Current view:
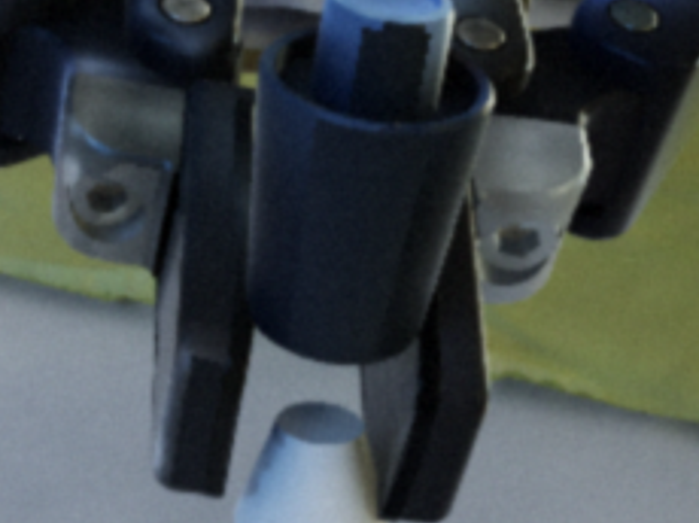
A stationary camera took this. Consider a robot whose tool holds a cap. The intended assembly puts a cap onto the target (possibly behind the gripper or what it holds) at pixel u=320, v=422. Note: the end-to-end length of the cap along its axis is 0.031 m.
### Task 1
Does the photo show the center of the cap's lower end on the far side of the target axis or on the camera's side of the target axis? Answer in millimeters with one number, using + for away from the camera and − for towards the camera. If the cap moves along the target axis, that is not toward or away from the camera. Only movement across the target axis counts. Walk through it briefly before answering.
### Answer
Bottom at (331, 315), target at (320, 422)
Gap along the axis ≈ 12.5 mm
Pushed straight on, it lands at (320, 439)
Its miss has a component of 16.2 px towards the camera
Scale that way ≈ 5.39 px/mm
Offset = 16.2 / 5.39 = 3.0 mm
So: -3.0
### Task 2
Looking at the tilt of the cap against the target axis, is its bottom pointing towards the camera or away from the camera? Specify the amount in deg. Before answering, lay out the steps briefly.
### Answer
If it were straight, the cap would be seen about 65° from end-on
It's seen about 57° from end-on
Its tail end leans 65 - 57 = 8° towards the camera, so its bottom points away from the camera
So: Away, 8 degrees
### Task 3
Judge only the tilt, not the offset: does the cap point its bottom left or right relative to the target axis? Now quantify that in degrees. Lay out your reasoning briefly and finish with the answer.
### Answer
Bottom at (331, 315)
20 mm back along its center line: (369, 114)
If it were straight, that would be at (352, 99)
The difference has a component of 17.9 px right
At about 12.26 px/mm, that's 17.9 / 12.26 = 1.5 mm
Its tail end leans asin(1.5 / 20) = 4° that way, so its bottom points left
So: Left, 4 degrees
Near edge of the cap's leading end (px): (326, 366)
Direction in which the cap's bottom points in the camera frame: [-0.08, 0.85, 0.51]
